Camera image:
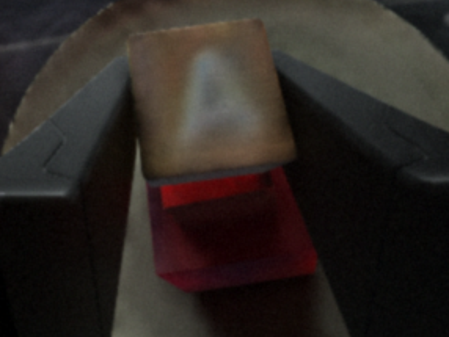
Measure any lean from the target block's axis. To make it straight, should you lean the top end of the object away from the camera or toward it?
away

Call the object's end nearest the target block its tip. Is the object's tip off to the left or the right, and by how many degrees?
The left, 7°

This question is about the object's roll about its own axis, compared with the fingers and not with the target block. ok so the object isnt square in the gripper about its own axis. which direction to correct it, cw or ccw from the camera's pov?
cw
